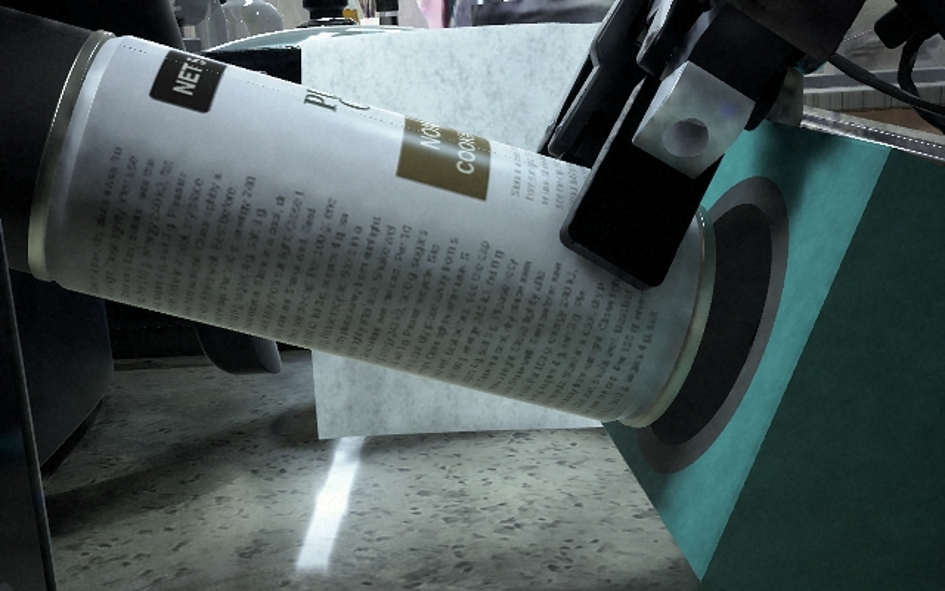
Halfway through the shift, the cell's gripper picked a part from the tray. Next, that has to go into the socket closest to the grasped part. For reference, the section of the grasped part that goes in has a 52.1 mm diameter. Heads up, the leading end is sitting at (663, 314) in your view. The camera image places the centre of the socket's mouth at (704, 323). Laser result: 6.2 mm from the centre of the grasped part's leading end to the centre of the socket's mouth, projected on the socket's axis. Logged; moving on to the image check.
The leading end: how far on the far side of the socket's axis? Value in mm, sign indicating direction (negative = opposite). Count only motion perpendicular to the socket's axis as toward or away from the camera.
9
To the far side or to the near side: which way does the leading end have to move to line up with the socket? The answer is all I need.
near side
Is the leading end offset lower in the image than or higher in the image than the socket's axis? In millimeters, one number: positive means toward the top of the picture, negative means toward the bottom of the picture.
-1
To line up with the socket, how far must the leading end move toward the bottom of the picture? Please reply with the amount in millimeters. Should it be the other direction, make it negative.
-1
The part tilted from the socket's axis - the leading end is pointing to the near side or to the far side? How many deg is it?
1° to the far side
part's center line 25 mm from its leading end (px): (557, 285)
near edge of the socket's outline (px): (754, 340)
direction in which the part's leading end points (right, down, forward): [0.95, 0.25, 0.18]
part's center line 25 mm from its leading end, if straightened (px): (559, 278)
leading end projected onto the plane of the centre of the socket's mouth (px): (689, 323)
